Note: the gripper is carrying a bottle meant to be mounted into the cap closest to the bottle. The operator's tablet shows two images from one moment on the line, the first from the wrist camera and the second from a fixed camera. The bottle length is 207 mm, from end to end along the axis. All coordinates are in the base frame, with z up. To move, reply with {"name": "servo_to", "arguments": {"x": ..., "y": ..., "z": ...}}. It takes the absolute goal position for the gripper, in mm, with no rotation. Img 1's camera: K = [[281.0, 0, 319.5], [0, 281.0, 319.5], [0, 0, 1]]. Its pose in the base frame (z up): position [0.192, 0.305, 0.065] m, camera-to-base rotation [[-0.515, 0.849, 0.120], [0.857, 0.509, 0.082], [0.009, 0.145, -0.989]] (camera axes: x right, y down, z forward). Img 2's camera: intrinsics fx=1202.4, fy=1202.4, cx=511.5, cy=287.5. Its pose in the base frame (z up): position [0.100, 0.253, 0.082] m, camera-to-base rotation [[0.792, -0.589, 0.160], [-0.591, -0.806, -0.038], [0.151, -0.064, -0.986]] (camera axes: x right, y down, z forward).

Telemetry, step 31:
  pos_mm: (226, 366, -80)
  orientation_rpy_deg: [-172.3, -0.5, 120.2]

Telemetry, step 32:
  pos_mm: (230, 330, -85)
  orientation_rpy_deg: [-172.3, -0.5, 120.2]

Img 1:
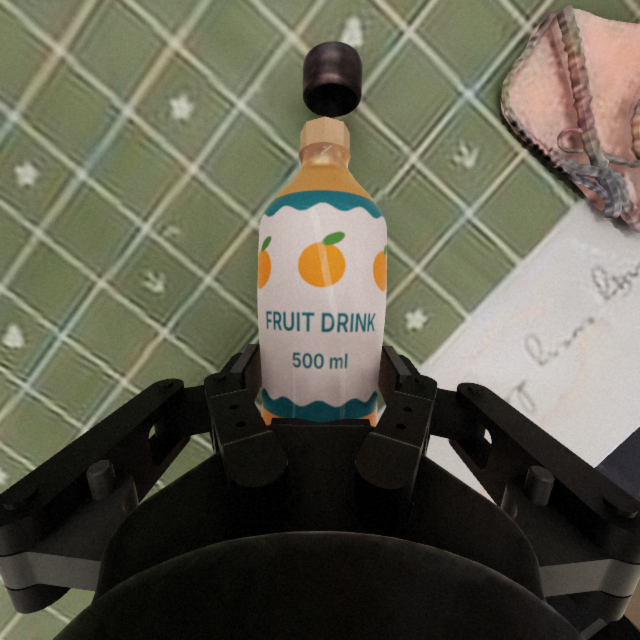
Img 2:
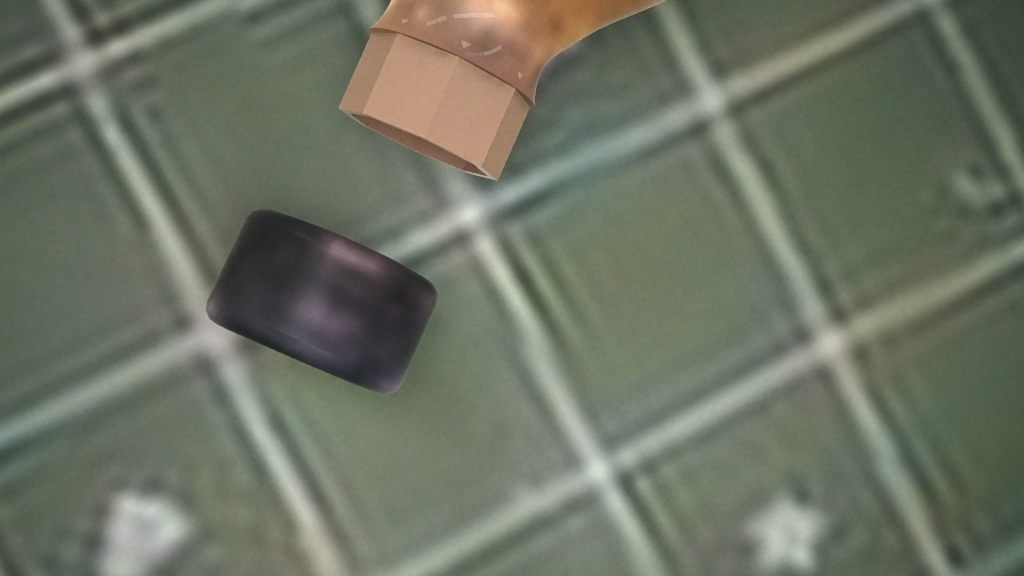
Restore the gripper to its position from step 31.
{"name": "servo_to", "arguments": {"x": 226, "y": 366, "z": -80}}

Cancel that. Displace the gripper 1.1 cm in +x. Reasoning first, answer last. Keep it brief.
Now at (230, 330, -85)
Move by (11, 0, 0)
x: 230 + 11 = 241
y: 330 + 0 = 330
z: -85 + 0 = -85
=> {"name": "servo_to", "arguments": {"x": 241, "y": 330, "z": -85}}

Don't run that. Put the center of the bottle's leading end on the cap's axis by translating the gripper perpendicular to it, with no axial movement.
{"name": "servo_to", "arguments": {"x": 228, "y": 333, "z": -90}}
